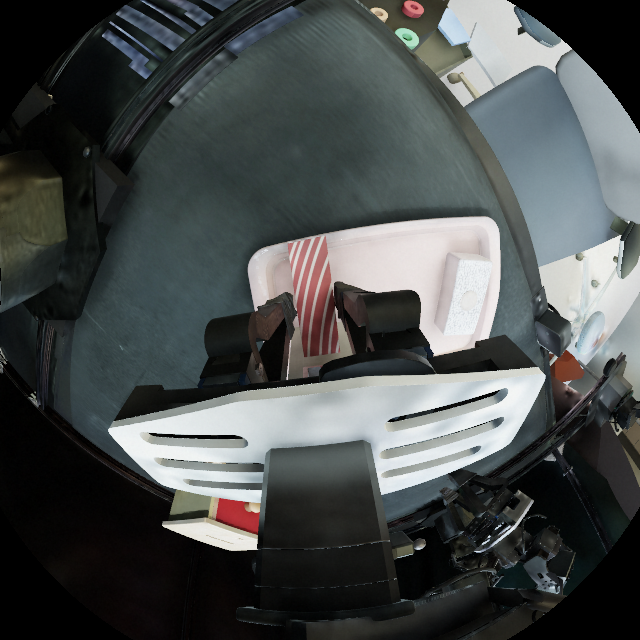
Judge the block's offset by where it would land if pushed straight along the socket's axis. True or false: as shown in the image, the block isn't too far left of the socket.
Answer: False
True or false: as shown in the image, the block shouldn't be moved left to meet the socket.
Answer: True
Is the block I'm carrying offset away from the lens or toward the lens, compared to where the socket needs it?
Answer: It's offset away from the lens.
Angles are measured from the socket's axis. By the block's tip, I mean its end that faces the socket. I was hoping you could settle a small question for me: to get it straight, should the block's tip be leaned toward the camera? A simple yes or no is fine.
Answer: No
